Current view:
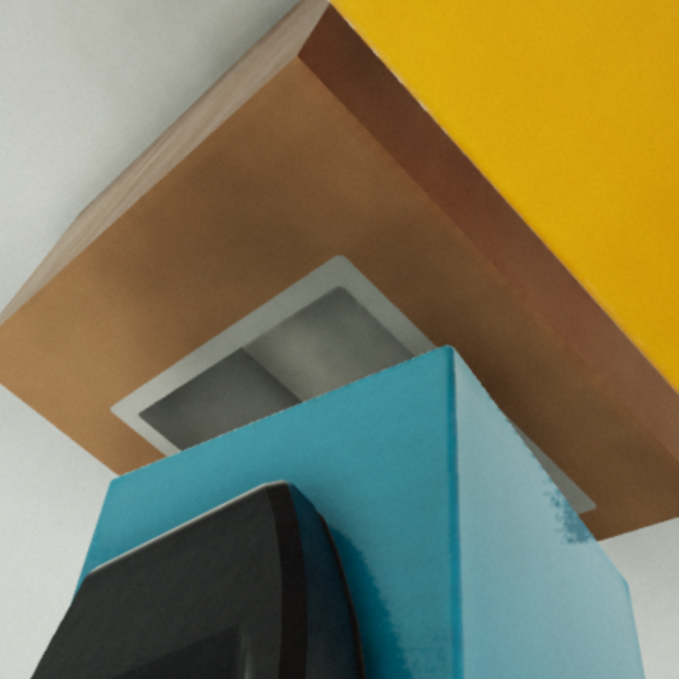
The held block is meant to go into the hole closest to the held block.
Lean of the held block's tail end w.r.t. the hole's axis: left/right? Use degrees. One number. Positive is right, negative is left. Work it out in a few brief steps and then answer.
Leading end at [371, 529]
10 mm back along its center line: [367, 615]
If it were straight, that would be at [349, 612]
The difference has a component of 17.8 px right
At about 10.51 px/mm, that's 17.8 / 10.51 = 1.7 mm
Its tail end leans asin(1.7 / 10) = 10° that way, so its leading end points left
Answer: +10
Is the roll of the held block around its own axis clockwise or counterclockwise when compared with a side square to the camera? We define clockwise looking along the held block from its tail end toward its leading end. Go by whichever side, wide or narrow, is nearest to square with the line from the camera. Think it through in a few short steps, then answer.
Across its leading end, its midline runs from [224, 576] to [550, 474]
Square to the camera, that would run from [186, 516] to [565, 544]
So it's rolled about 33° counterclockwise
Answer: counterclockwise
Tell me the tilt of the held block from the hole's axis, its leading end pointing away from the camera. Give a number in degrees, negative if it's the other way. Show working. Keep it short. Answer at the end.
Leading end at [371, 529]
10 mm back along its center line: [367, 615]
If it were straight, that would be at [349, 612]
The difference has a component of 1.6 px toward the camera
At about 5.44 px/mm, that's 1.6 / 5.44 = 0.3 mm
Its tail end leans asin(0.3 / 10) = 2° that way, so its leading end points away from the camera
Answer: +2
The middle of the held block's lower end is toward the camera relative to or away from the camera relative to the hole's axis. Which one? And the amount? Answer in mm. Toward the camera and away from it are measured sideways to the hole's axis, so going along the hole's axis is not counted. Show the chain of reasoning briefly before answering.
Leading end at [371, 529], hole at [338, 455]
Gap along the axis ≈ 19.7 mm
Pushed straight in, it lands at [407, 398]
Its miss has a component of 74.7 px toward the camera
Scale that way ≈ 5.31 px/mm
Offset = 74.7 / 5.31 = 14.1 mm
Answer: toward, 14.1 mm
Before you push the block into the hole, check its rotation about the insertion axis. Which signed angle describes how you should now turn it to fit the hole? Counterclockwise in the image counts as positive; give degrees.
+12°
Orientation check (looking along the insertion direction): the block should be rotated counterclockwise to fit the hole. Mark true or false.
True
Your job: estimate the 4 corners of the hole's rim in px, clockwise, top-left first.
[136, 414], [340, 283], [563, 500], [337, 578]
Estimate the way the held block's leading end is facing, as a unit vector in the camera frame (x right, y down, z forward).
[0.11, -0.68, 0.73]
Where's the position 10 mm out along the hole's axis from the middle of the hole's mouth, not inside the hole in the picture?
[318, 515]
